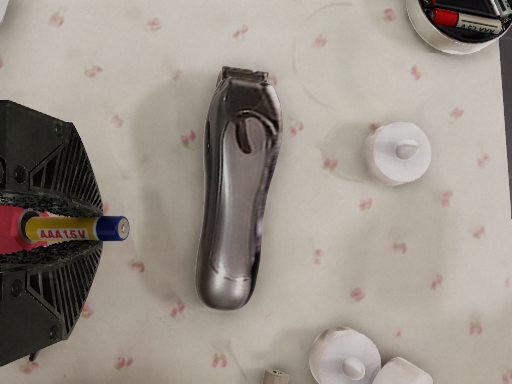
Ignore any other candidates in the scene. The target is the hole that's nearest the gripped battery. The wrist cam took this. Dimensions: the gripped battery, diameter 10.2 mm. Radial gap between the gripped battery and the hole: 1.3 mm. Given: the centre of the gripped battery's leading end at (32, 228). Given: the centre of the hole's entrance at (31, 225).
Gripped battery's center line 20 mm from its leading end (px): (73, 228)
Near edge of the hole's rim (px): (20, 226)
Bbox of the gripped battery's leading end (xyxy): [24, 216, 41, 241]
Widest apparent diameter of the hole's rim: 30 px
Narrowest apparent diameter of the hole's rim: 21 px
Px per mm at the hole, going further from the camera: 1.7
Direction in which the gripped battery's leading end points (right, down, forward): [-0.96, 0.03, 0.29]
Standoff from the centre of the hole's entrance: 0.39 cm
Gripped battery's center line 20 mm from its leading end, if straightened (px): (73, 225)
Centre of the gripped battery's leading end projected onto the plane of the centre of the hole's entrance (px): (25, 229)

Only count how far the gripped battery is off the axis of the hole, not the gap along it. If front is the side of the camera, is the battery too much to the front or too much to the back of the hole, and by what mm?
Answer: Too much to the front, 3.9 mm.

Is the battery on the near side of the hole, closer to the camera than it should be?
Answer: Yes

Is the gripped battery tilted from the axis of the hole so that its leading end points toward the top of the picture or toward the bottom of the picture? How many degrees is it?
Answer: Up, 3°
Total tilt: 3°
